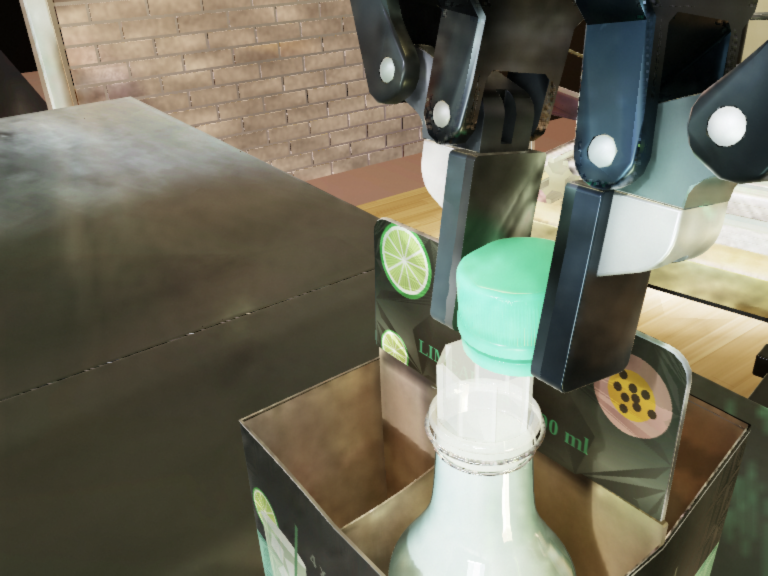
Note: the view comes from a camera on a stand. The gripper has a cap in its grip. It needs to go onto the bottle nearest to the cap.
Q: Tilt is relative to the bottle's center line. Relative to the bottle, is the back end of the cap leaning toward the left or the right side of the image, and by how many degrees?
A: Toward the left side, 4 degrees
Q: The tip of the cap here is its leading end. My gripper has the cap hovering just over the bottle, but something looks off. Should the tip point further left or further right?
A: Further left.
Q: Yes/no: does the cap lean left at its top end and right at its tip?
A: yes
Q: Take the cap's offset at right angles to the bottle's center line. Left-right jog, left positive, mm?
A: 7.5 mm
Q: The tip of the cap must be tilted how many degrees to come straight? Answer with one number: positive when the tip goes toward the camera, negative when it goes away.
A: +3°
